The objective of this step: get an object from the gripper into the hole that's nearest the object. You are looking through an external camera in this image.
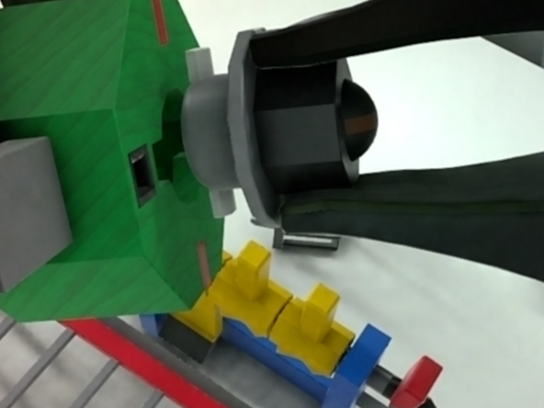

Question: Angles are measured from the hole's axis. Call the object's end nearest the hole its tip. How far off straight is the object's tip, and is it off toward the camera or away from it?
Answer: 4°, away from the camera
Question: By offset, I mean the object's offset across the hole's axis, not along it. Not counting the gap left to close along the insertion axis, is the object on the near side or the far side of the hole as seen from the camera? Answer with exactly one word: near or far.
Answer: near
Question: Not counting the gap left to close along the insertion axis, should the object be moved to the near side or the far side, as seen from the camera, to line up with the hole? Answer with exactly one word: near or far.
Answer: far
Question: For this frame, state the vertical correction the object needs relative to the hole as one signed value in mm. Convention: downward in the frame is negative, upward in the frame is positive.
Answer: -2 mm
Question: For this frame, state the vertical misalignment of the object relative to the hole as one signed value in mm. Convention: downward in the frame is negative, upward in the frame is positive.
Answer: +2 mm
